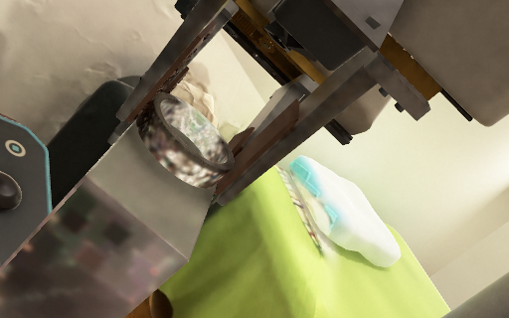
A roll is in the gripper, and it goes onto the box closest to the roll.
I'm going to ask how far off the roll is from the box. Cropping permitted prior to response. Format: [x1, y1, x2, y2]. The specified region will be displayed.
[0, 0, 310, 310]
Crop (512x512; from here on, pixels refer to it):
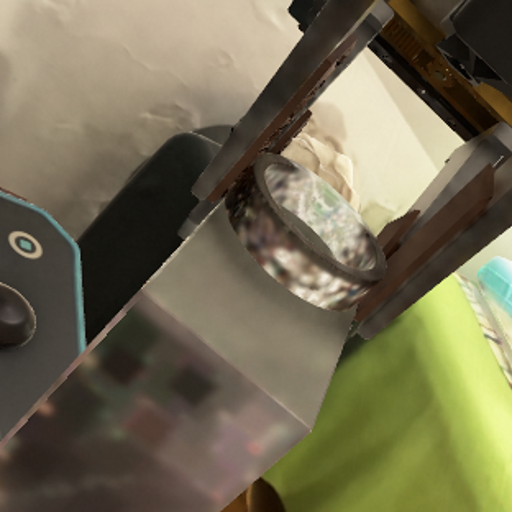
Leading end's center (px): (293, 246)
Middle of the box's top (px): (285, 269)
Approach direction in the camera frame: [-0.69, 0.64, 0.32]
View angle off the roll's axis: 67 deg
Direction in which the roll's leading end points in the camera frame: [-0.68, 0.66, 0.31]
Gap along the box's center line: 3.6 mm
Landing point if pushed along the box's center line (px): (284, 255)

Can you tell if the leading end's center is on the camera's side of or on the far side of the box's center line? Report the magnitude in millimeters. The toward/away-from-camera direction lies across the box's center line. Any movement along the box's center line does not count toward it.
Far side, 5.8 mm

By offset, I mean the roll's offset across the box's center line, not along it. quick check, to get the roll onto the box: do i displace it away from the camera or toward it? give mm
toward the camera, 5.8 mm

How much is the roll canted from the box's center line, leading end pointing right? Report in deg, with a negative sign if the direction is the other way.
1

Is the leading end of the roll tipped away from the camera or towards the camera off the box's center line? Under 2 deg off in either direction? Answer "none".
none
